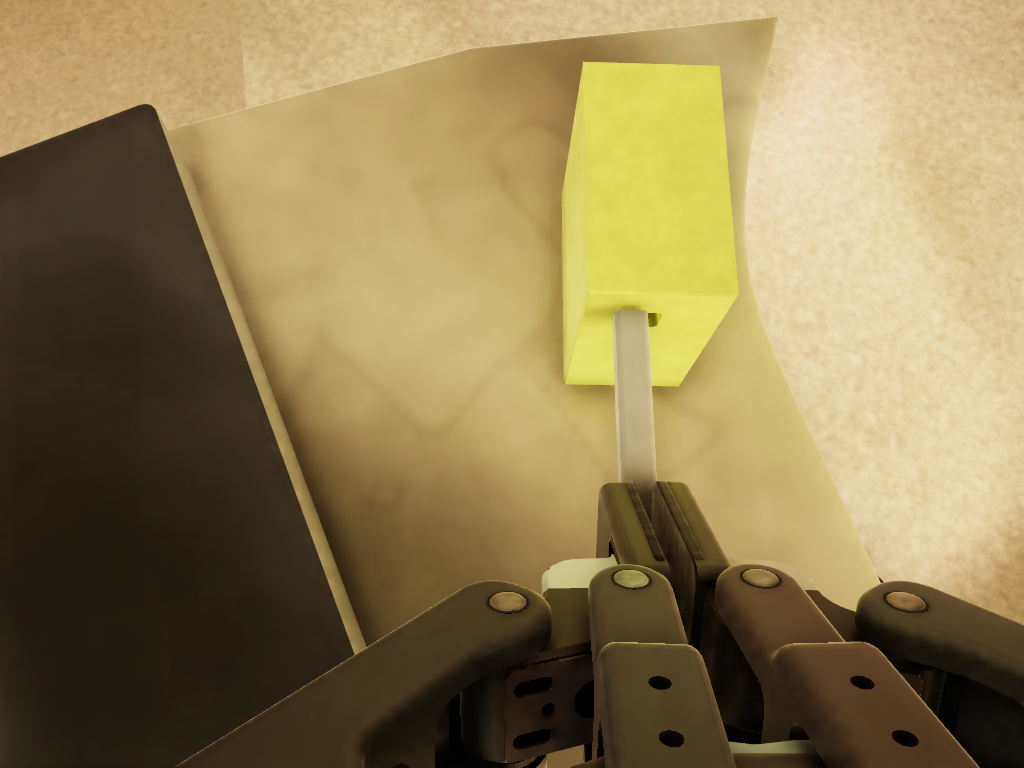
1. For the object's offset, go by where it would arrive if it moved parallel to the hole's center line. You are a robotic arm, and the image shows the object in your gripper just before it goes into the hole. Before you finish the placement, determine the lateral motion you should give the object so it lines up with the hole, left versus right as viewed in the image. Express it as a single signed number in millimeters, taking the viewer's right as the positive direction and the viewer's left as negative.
+2.7 mm
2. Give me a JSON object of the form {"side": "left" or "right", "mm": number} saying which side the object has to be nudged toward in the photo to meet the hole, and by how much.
{"side": "right", "mm": 2.7}
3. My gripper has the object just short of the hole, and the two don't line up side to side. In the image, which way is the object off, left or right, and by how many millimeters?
Left, 2.7 mm
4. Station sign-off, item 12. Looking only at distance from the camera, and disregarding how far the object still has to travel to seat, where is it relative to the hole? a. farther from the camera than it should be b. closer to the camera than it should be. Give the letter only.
b
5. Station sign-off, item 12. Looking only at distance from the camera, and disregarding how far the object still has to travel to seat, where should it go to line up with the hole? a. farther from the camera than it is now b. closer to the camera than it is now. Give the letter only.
a
